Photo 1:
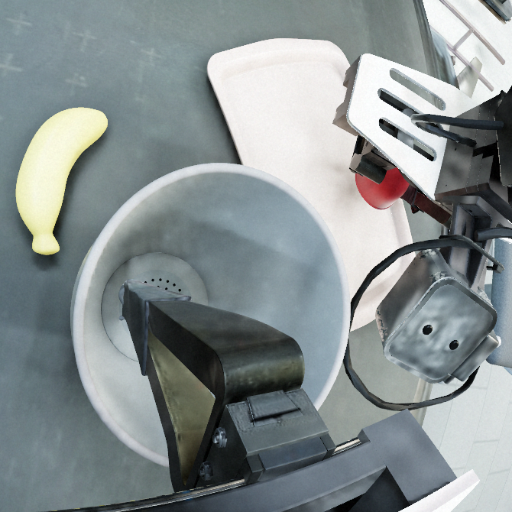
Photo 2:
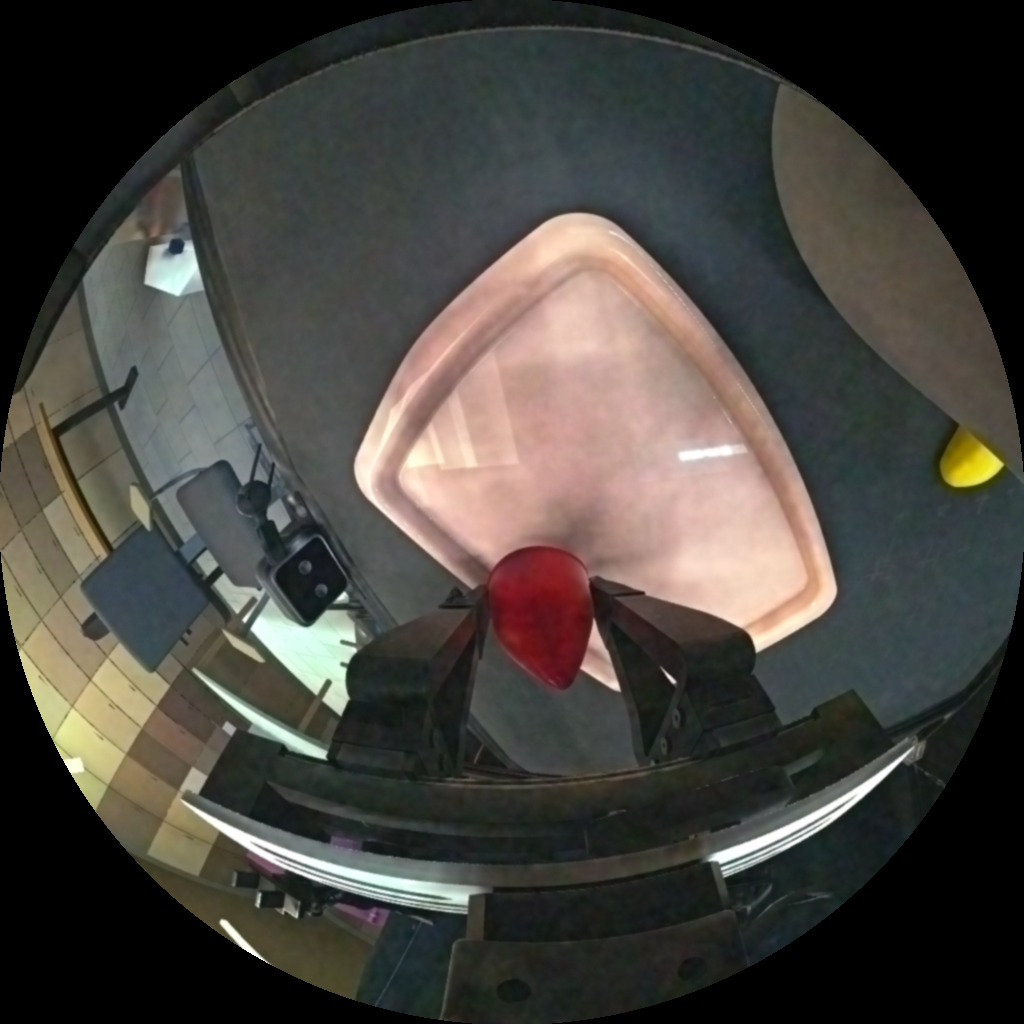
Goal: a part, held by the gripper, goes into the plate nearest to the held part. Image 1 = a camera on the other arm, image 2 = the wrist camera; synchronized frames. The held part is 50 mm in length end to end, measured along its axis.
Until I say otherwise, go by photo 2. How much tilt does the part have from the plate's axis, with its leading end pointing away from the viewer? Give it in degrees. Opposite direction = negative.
1
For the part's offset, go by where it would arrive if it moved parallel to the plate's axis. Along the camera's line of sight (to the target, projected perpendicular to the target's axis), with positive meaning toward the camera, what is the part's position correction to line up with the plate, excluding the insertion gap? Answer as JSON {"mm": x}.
{"mm": 10.3}
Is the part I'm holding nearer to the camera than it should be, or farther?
It's farther than it should be.
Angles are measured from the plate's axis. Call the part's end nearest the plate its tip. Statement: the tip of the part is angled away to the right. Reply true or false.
false
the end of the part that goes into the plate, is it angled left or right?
left
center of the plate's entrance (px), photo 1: (333, 174)
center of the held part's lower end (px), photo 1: (375, 182)
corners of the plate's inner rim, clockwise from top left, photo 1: (209, 62), (339, 45), (418, 274), (300, 340)
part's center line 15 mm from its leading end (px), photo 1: (384, 175)
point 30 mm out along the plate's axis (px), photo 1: (359, 163)
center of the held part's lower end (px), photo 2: (539, 583)
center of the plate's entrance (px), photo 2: (624, 554)
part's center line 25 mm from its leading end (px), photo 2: (545, 631)
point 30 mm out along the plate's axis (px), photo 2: (625, 609)
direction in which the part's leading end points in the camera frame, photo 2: [-0.02, -0.55, 0.83]
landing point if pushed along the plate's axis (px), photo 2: (544, 564)
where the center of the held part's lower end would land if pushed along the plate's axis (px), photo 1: (365, 185)
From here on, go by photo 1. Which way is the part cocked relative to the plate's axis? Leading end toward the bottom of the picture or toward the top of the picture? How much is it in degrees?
10 degrees down
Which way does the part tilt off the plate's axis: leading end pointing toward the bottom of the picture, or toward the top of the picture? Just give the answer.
down
